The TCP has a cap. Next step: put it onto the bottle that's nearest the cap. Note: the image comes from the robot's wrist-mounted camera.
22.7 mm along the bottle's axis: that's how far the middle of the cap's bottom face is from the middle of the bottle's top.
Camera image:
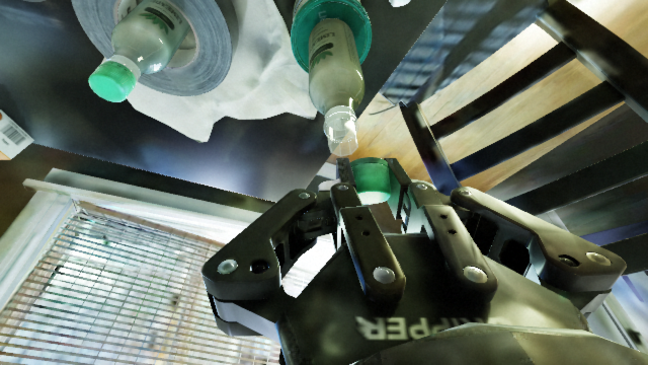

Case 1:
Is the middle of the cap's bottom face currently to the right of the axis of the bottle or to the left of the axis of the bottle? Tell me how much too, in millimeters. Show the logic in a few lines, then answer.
Leading end at (367, 166), bottle at (343, 145)
Gap along the axis ≈ 22.7 mm
Pushed straight on, it lands at (362, 141)
Its miss has a component of 19.4 px to the right
Scale that way ≈ 1.49 px/mm
Offset = 19.4 / 1.49 = 13.0 mm
Final answer: 13.0 mm right
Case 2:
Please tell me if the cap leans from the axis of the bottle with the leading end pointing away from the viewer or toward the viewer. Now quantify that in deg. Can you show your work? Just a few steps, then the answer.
Leading end at (367, 166)
20 mm back along its center line: (369, 197)
If it were straight, that would be at (371, 192)
The difference has a component of 5.2 px away from the viewer
At about 0.99 px/mm, that's 5.2 / 0.99 = 5.3 mm
Its tail end leans asin(5.3 / 20) = 15° that way, so its leading end points toward the viewer
Final answer: 15° toward
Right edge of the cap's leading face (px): (388, 164)
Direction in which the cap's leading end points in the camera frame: [-0.01, -0.92, 0.39]
